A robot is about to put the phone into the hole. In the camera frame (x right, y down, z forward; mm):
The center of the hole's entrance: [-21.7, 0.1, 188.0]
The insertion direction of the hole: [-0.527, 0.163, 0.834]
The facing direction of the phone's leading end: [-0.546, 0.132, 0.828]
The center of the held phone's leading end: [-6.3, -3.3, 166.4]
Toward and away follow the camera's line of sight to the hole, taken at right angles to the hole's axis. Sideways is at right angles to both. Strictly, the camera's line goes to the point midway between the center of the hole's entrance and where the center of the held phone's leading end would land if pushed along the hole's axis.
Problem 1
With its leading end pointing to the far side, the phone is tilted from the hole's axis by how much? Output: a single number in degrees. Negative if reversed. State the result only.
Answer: 0
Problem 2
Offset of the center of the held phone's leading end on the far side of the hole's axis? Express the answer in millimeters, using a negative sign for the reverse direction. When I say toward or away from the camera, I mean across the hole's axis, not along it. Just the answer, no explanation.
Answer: 1.1
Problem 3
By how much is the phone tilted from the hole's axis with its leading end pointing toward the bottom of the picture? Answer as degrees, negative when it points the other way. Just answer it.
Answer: -2
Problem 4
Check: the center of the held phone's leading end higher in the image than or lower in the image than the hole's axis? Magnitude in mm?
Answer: Lower, 1.4 mm
